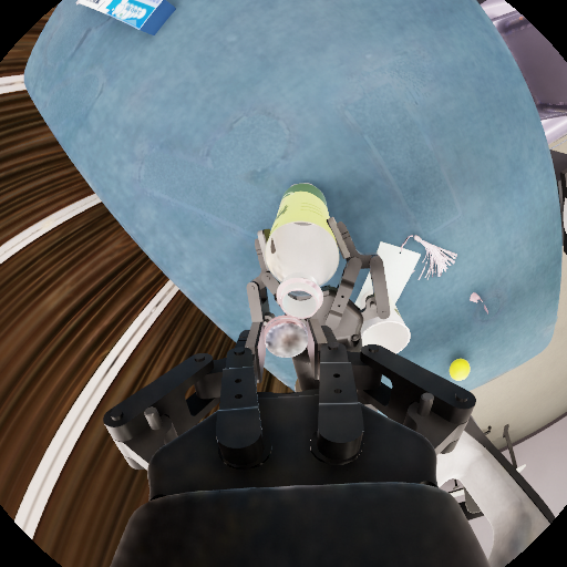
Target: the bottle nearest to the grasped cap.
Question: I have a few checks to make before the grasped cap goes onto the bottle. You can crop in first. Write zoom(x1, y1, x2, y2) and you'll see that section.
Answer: zoom(220, 260, 340, 380)
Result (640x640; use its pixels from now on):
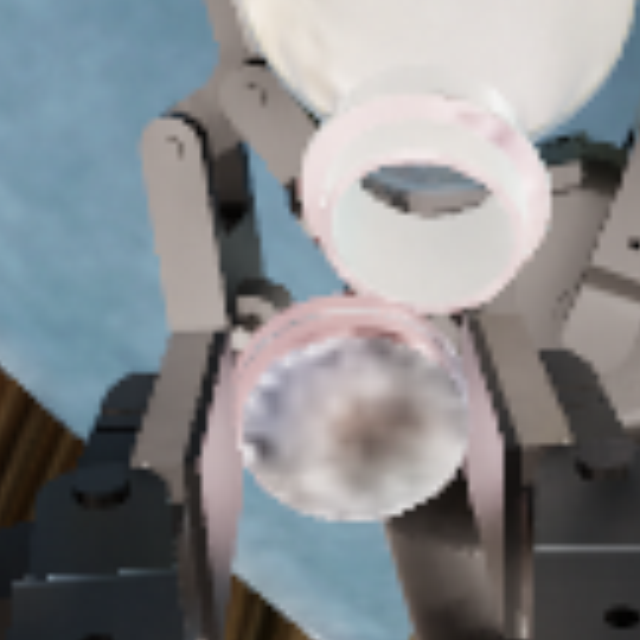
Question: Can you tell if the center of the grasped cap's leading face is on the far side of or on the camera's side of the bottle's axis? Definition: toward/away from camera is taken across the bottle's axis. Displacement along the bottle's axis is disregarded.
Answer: Far side
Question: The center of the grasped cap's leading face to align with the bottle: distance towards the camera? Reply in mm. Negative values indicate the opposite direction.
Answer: 17.7
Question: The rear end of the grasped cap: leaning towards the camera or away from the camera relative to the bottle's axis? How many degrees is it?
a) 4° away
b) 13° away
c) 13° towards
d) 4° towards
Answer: c
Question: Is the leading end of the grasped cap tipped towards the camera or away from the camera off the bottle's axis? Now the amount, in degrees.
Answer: 13° away
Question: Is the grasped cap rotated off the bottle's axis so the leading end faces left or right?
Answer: Left
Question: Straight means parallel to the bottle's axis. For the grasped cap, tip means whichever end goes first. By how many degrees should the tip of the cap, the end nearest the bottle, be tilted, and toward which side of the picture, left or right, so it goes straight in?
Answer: 8° to the right
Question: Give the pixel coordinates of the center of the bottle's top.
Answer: (422, 236)
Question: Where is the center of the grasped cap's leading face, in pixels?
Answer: (348, 394)
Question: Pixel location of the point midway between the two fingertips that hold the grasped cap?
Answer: (351, 419)
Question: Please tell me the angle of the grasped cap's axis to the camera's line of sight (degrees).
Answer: 34
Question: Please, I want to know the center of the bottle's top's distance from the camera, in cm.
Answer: 15.8 cm
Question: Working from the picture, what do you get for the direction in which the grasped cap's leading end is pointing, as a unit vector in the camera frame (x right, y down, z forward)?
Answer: [-0.01, -0.38, 0.93]
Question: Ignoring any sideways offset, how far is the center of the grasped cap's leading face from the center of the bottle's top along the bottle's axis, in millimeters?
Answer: 10.7 mm
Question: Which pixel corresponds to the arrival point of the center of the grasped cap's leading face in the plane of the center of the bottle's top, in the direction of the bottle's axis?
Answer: (360, 335)
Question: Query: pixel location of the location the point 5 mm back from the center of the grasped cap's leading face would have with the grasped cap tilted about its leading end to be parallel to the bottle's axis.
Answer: (342, 423)
